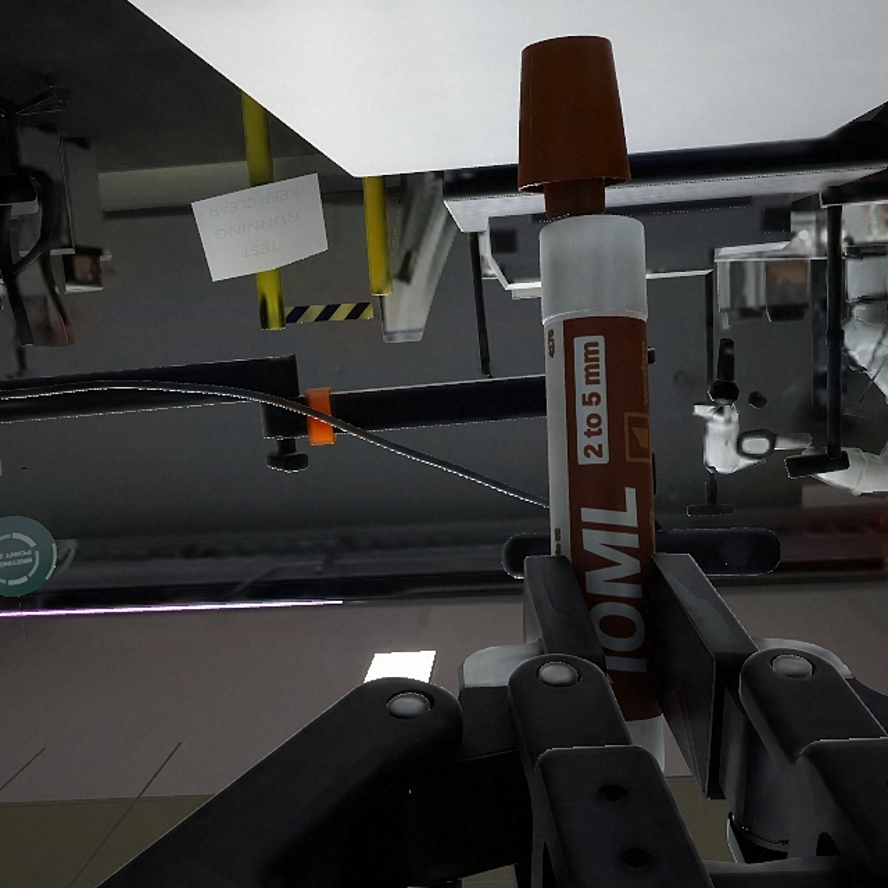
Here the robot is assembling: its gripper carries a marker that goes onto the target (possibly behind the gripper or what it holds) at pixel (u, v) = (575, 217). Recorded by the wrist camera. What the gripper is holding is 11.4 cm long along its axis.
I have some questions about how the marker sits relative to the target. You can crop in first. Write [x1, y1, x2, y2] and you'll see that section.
[500, 180, 750, 430]
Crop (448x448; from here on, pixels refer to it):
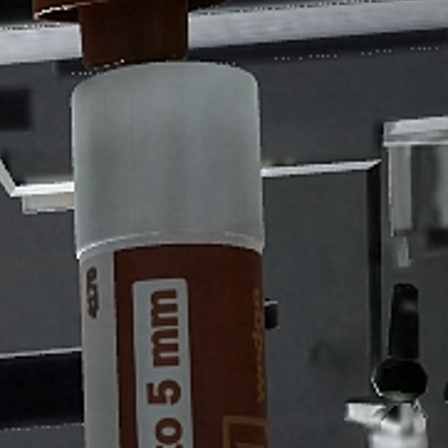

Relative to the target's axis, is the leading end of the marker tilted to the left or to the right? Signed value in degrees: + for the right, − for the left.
1

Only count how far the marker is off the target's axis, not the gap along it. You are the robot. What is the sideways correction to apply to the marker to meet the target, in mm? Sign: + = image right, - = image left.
-2 mm

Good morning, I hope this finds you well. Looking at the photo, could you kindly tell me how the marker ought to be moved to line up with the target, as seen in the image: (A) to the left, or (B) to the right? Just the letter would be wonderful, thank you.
A

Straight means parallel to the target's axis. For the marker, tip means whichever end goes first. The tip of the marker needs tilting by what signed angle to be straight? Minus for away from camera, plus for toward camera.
+13°

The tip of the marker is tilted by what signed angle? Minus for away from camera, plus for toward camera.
-13°

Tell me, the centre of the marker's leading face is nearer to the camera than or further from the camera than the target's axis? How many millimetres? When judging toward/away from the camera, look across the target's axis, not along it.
Hard to tell from this view: probably between 9 mm nearer and 4 mm further. I'd look again from closer, or from another side.
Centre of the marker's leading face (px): [163, 88]
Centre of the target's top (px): [136, 67]
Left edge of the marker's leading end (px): [71, 94]
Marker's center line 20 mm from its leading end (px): [171, 294]
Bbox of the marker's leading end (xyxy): [71, 59, 257, 115]
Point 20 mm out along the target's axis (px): [148, 279]
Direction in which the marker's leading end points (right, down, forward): [-0.02, -1.00, 0.09]
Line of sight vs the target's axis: 86 degrees
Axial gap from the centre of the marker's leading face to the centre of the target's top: 2 mm
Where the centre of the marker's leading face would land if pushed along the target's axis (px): [162, 66]
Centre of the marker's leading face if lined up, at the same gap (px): [137, 89]
